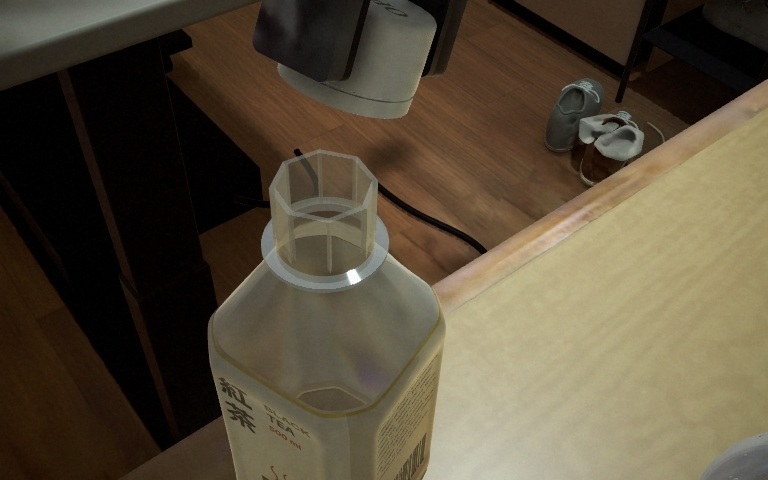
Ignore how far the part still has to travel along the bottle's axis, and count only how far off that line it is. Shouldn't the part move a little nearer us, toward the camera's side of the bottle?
Yes
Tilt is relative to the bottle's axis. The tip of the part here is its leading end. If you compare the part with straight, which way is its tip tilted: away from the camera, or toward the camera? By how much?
Toward the camera, 16 degrees
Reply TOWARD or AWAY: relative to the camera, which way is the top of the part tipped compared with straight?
AWAY
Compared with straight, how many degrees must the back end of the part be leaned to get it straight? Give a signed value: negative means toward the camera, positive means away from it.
-16°
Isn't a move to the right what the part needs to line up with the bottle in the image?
No
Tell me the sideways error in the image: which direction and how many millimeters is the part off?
Right, 4.8 mm
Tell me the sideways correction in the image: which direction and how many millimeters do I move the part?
Left, 4.8 mm
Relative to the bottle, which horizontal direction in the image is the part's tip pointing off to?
Left
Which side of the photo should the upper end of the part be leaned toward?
The left.
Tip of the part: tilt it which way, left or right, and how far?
18° to the right
